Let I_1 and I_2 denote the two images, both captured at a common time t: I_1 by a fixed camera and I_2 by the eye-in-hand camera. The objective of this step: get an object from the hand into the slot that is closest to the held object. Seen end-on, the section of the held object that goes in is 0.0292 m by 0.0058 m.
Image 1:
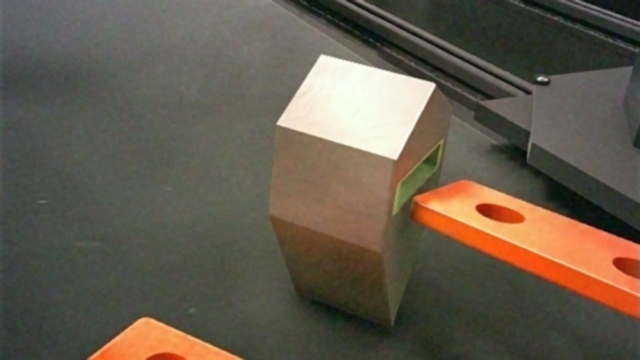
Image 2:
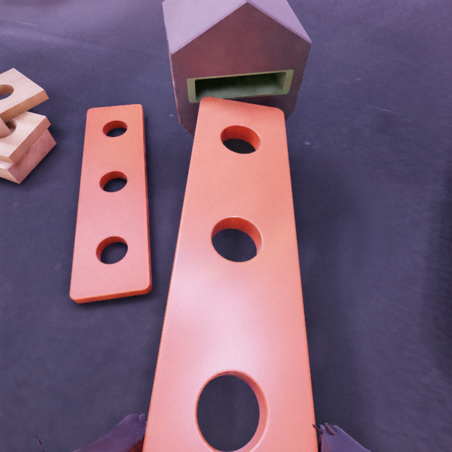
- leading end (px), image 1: [435, 197]
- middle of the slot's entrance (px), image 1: [419, 175]
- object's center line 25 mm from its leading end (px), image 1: [520, 232]
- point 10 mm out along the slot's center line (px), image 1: [455, 185]
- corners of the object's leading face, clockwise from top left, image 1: [409, 197], [463, 178], [459, 197], [405, 218]
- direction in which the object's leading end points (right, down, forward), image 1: [-0.76, -0.33, 0.56]
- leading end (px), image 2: [241, 108]
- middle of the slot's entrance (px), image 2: [240, 86]
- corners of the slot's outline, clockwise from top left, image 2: [194, 79], [286, 71], [282, 92], [196, 101]
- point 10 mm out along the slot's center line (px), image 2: [246, 105]
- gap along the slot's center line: 6 mm
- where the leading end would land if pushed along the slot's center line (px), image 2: [238, 98]
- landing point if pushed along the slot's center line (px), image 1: [416, 191]
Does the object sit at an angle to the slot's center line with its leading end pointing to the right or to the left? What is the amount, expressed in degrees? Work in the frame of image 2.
12° right
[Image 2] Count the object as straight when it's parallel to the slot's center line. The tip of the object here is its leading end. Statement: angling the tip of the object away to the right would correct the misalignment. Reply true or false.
false
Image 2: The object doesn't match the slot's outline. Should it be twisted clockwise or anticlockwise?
anticlockwise
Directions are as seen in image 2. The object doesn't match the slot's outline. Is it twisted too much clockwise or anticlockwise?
clockwise
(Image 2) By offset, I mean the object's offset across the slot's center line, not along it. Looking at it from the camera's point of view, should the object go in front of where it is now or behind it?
front
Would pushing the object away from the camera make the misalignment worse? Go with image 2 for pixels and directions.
Yes
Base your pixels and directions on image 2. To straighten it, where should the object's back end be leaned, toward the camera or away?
It should be leaned away from the camera.
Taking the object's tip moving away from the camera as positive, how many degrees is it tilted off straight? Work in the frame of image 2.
6°
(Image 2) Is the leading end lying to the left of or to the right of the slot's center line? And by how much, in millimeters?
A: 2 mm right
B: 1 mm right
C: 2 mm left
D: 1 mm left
C
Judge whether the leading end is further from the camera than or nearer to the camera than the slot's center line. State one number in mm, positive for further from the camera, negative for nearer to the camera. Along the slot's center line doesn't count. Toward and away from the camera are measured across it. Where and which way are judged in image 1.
2
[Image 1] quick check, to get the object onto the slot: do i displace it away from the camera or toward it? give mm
toward the camera, 2 mm
